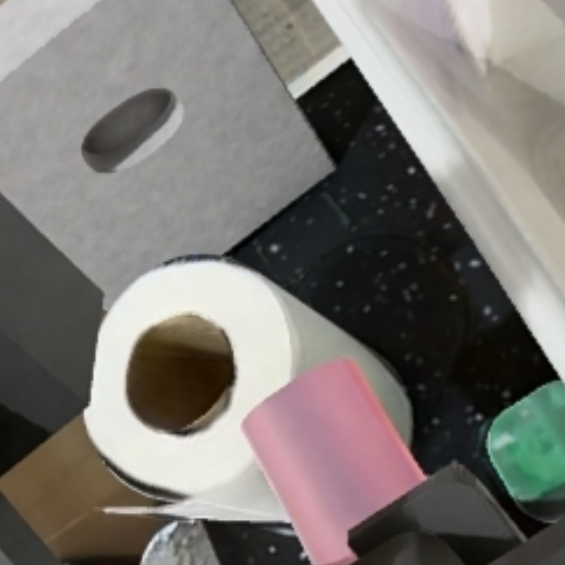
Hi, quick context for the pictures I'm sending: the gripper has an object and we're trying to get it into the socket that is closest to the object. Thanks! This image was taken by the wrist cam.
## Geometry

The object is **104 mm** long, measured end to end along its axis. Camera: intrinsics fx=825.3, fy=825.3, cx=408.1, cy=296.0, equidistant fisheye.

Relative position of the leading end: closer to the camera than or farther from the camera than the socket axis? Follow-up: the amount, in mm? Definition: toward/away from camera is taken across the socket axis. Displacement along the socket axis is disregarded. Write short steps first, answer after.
Leading end at (299, 399), socket at (132, 131)
Gap along the axis ≈ 124.4 mm
Pushed straight in, it lands at (128, 122)
Its miss has a component of 10.3 px closer to the camera
Scale that way ≈ 2.13 px/mm
Offset = 10.3 / 2.13 = 4.8 mm
Answer: Closer, 4.8 mm
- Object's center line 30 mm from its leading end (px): (354, 495)
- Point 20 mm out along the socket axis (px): (152, 165)
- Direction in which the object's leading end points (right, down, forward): [-0.50, -0.73, 0.47]
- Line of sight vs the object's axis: 64°
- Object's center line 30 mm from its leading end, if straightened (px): (361, 491)
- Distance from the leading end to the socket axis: 4.9 mm
